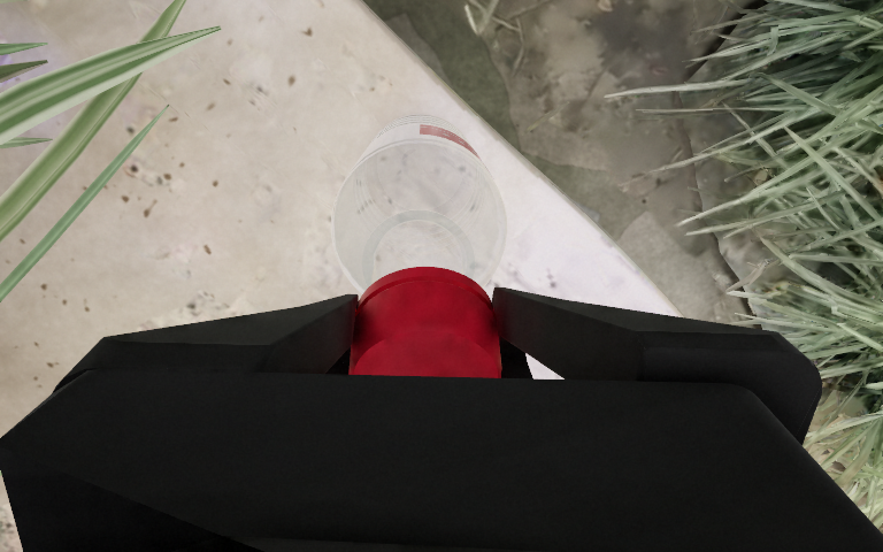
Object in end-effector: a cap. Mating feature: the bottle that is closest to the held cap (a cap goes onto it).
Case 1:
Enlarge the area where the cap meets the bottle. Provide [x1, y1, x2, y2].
[300, 190, 530, 420]
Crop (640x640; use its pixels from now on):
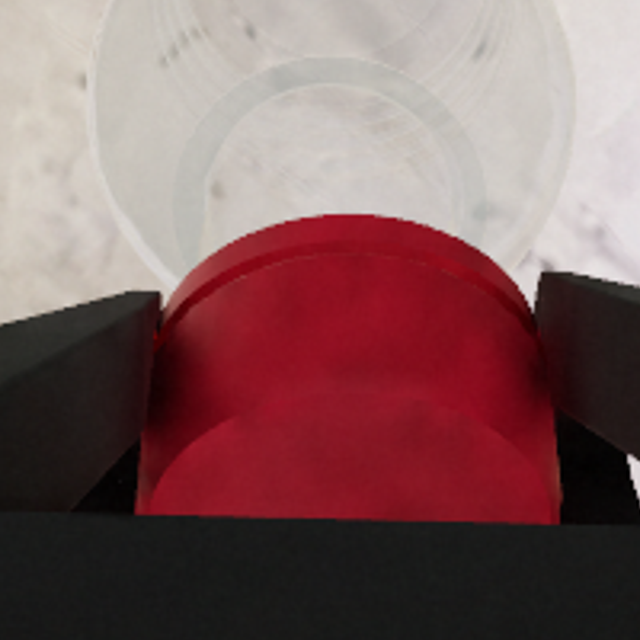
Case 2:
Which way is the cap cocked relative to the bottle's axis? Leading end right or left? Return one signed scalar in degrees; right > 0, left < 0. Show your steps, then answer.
Leading end at [347, 364]
10 mm back along its center line: [348, 455]
If it were straight, that would be at [348, 417]
The difference has a component of 1.0 px right
At about 13.12 px/mm, that's 1.0 / 13.12 = 0.1 mm
Its rear end leans asin(0.1 / 10) = 1° that way, so its leading end points left
Final answer: -1
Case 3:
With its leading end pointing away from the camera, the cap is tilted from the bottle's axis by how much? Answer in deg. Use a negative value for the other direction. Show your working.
If it were straight, the cap would be seen about 24° from end-on
It's seen about 44° from end-on
Its rear end leans 44 - 24 = 20° away from the camera, so its leading end points towards the camera
Final answer: -20
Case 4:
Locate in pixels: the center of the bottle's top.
[329, 264]
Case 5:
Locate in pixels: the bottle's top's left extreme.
[196, 263]
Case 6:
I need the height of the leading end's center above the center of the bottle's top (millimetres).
23.8 mm
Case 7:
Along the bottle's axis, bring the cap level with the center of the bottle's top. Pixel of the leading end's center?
[346, 263]
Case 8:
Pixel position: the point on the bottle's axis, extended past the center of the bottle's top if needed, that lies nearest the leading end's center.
[327, 365]
